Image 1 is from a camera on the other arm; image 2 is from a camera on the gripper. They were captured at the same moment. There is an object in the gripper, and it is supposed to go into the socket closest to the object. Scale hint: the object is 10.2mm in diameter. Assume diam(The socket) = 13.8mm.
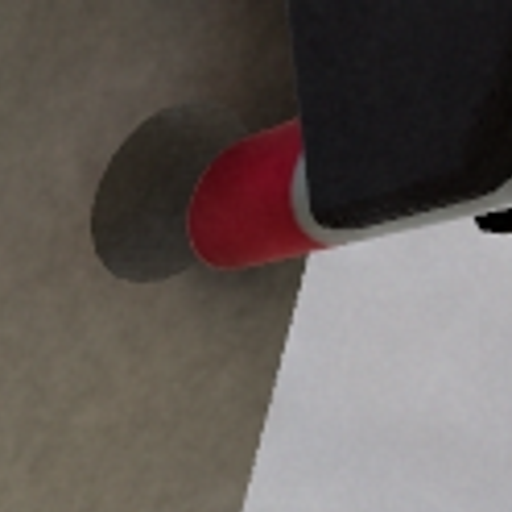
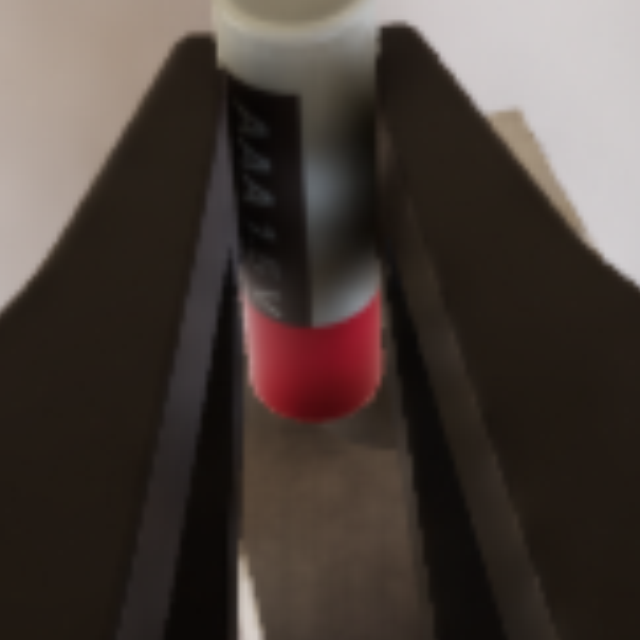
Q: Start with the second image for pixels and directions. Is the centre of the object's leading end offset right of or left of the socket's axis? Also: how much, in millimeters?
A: 6.1 mm left
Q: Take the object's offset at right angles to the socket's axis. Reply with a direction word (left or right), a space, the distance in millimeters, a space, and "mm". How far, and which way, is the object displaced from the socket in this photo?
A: left 6.1 mm
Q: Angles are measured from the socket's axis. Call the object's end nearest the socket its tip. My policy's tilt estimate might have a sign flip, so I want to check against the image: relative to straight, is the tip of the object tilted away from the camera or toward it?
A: The tip is tilted away from the camera.
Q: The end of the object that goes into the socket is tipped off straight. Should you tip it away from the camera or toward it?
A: toward
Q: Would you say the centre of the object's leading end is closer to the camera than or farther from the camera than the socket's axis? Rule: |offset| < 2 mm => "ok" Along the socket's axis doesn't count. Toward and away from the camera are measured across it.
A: ok
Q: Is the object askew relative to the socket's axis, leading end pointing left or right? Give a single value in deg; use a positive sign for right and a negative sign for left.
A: -1
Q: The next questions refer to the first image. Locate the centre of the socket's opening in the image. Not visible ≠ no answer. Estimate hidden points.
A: [170, 194]
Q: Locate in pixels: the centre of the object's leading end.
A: [233, 207]
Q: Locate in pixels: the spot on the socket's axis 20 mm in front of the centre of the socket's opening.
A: [326, 184]
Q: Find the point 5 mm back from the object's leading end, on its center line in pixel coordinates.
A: [272, 195]
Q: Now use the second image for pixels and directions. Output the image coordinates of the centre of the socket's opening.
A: [394, 386]
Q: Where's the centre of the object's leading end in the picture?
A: [316, 382]
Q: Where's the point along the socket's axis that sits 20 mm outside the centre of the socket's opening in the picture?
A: [386, 206]
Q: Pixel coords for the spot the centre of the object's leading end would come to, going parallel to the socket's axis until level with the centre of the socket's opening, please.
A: [316, 385]
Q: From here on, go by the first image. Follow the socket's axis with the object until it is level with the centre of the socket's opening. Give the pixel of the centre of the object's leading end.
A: [231, 207]
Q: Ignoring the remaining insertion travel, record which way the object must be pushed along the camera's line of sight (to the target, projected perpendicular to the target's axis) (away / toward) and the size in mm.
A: Toward, 6.0 mm
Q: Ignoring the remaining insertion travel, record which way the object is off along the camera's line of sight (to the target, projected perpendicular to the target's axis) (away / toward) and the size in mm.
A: Away, 6.0 mm
